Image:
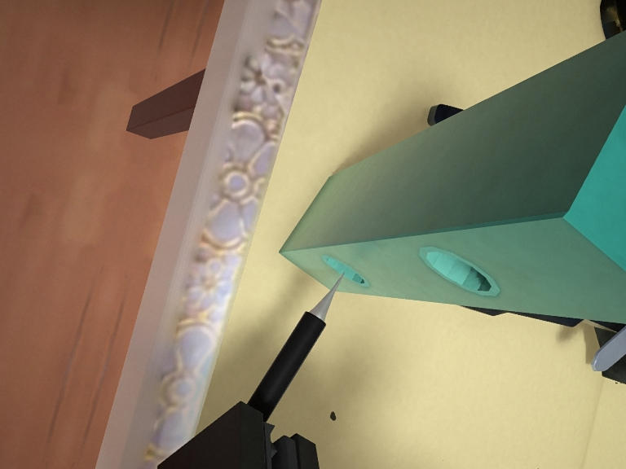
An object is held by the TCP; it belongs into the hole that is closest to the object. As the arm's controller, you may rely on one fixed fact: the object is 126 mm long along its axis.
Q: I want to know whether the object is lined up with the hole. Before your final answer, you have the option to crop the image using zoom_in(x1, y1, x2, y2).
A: zoom_in(280, 210, 430, 360)
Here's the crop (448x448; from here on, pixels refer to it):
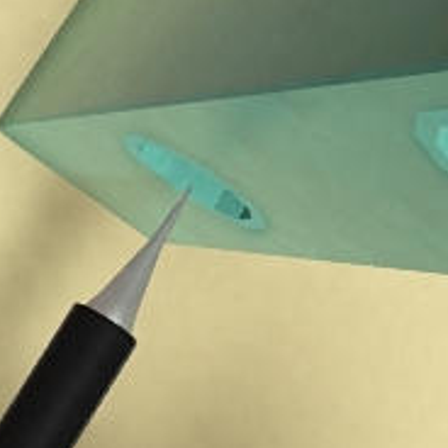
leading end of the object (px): [192, 184]
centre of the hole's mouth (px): [193, 182]
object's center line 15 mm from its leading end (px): [100, 331]
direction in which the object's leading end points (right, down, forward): [0.53, -0.81, 0.23]
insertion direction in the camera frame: [0.54, -0.81, 0.23]
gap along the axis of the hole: 1 mm
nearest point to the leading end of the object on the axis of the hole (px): [188, 190]

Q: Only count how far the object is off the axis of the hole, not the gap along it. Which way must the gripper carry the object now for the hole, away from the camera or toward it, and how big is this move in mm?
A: Away from the camera, 3 mm.

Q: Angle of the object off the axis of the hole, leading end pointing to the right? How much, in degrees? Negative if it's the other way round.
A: 0
